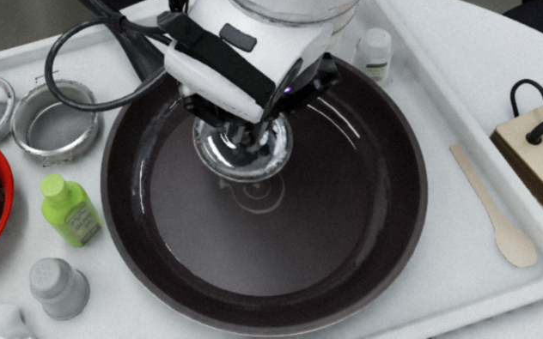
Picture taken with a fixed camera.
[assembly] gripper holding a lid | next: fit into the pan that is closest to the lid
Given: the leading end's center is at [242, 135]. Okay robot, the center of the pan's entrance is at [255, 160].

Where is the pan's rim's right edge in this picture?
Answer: [417, 163]
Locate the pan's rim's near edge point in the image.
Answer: [258, 327]
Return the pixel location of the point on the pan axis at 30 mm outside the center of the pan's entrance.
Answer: [256, 145]
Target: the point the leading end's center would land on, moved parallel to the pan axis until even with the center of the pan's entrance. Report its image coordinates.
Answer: [242, 151]
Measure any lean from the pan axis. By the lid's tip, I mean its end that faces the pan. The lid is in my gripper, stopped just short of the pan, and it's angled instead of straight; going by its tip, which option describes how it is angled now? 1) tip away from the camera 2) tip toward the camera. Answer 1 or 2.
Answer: 1
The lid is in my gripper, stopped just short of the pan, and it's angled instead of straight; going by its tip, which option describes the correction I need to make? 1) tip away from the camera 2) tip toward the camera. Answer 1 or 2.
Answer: 2
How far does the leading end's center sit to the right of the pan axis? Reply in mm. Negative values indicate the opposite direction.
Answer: -12.6
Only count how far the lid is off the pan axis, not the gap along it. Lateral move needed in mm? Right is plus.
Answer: 12.6 mm
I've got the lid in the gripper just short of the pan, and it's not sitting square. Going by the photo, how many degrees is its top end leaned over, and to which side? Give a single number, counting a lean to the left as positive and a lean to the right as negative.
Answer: -7°
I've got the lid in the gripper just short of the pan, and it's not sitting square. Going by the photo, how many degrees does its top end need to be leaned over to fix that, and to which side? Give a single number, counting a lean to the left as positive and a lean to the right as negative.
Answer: 7°
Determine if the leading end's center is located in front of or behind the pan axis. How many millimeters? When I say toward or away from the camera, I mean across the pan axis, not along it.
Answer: 9.2 mm behind
